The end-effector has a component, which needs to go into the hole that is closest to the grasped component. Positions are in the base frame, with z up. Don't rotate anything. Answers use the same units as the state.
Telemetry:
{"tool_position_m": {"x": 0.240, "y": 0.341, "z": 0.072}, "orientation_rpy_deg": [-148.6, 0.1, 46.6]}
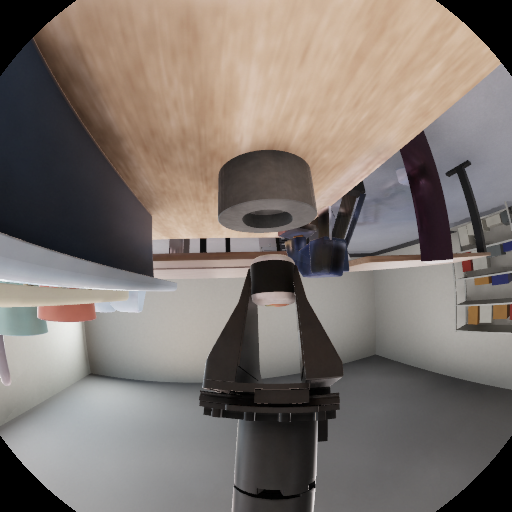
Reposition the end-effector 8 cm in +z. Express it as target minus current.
{"x": 0.000, "y": 0.000, "z": 0.080}
